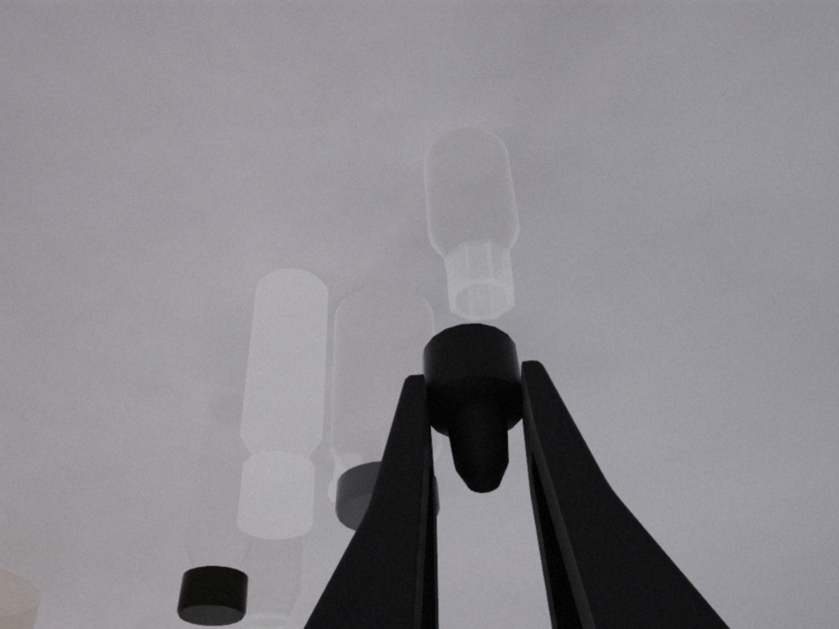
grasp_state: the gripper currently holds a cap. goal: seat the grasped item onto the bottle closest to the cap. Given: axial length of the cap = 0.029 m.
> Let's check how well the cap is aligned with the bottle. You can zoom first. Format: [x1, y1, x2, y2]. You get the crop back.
[230, 240, 600, 610]
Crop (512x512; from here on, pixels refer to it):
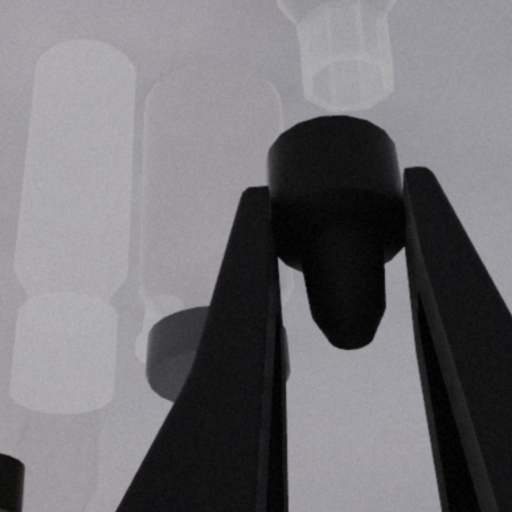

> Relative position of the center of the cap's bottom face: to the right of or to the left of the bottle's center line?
left

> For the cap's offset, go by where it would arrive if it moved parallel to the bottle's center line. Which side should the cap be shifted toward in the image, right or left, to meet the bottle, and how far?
Right, 3 mm
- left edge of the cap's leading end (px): (265, 168)
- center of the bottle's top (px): (347, 84)
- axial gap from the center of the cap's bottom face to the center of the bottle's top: 13 mm
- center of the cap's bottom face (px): (331, 161)
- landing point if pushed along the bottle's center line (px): (324, 88)
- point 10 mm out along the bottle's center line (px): (354, 138)

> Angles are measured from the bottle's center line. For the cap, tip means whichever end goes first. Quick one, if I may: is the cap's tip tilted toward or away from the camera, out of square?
Away

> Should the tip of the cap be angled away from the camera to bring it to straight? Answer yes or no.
no

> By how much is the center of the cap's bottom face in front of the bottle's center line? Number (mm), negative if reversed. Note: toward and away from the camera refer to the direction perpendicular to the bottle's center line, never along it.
0

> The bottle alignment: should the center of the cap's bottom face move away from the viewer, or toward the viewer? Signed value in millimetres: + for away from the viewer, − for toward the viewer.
0
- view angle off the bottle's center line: 51°
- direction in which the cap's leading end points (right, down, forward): [-0.02, -0.69, 0.73]
